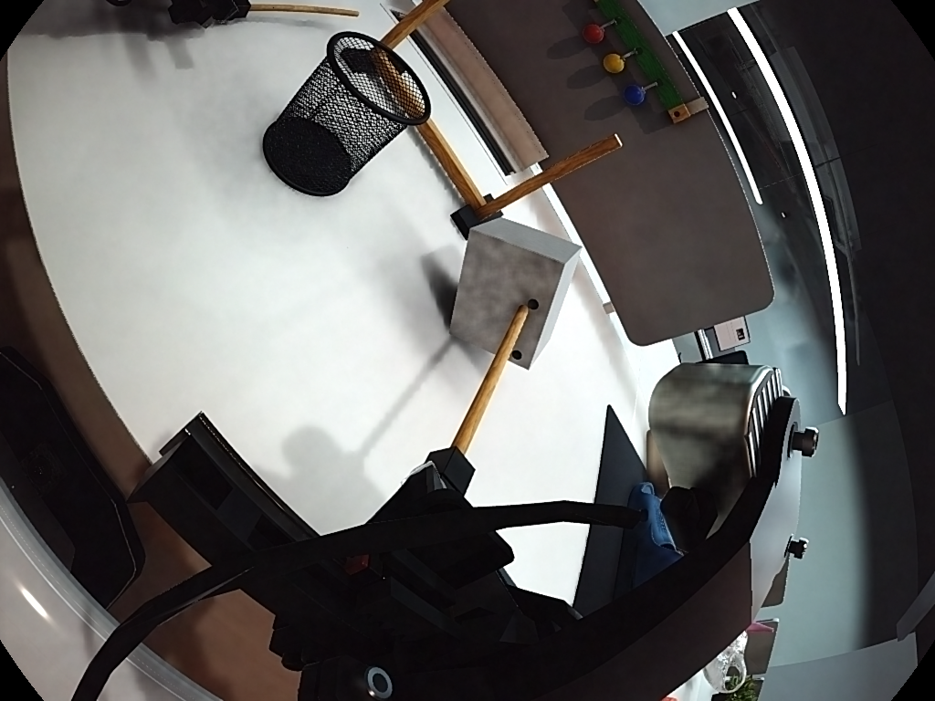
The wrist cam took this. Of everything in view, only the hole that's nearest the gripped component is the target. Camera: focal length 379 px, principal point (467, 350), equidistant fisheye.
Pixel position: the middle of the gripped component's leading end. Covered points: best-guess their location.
(523, 308)
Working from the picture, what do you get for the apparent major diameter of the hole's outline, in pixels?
11
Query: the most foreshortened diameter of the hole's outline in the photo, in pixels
10
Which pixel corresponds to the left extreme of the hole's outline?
(527, 303)
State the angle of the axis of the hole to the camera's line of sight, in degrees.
28
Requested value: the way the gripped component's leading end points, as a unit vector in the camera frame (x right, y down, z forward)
[0.32, -0.52, 0.79]
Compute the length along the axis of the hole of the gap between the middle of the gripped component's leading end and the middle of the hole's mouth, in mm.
1.7
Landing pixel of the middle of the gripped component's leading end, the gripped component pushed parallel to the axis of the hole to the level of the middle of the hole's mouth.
(524, 308)
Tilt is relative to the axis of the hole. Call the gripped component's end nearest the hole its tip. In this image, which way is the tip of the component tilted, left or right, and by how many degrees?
Left, 9 degrees
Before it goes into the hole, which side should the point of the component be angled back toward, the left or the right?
It should be angled back toward the right.
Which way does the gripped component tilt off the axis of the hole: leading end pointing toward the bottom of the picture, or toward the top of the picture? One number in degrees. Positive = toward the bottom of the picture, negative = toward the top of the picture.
-4
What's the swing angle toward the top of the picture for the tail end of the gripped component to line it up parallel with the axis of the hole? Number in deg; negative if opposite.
4
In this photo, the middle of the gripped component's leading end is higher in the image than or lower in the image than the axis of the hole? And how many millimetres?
4.4 mm lower
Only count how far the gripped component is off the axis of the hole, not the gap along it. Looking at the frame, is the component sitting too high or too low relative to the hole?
Too low
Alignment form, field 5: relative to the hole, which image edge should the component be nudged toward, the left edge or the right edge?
Right edge
